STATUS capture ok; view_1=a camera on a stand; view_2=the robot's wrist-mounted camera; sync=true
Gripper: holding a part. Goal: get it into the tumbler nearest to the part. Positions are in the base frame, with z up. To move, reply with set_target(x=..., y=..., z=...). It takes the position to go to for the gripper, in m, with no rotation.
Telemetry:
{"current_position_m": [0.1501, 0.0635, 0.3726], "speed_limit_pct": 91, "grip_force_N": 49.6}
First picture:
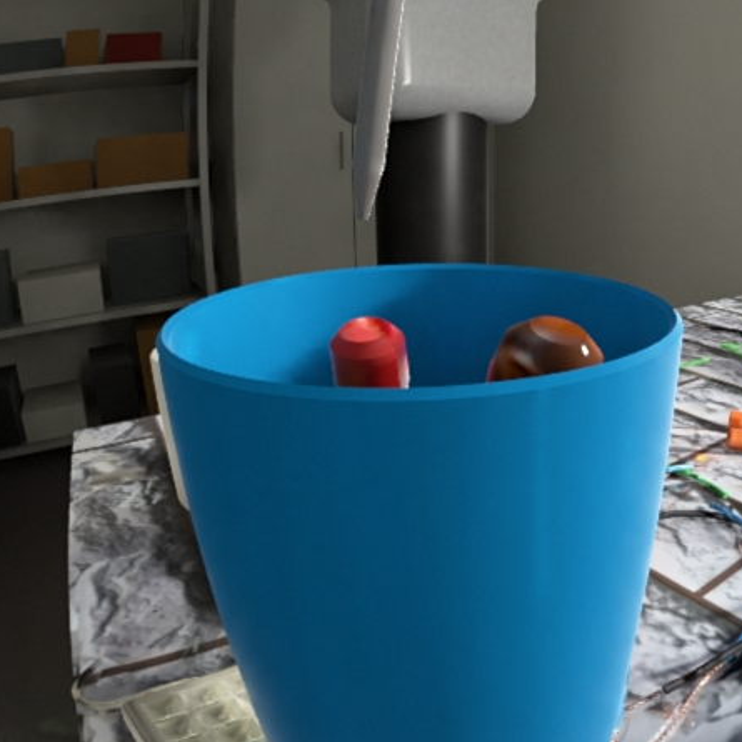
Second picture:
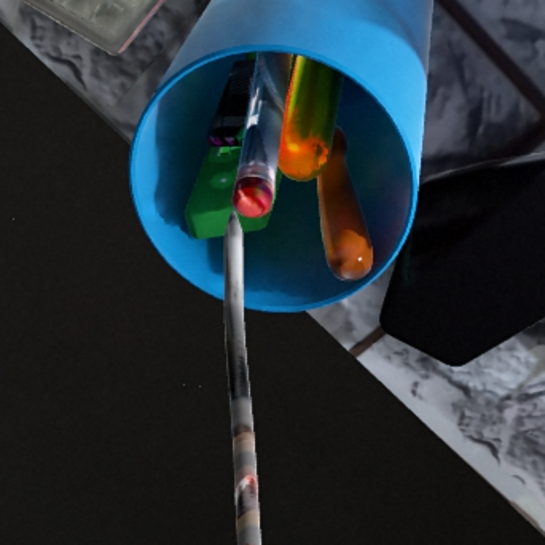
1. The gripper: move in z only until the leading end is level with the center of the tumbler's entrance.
set_target(x=0.1501, y=0.0635, z=0.3586)
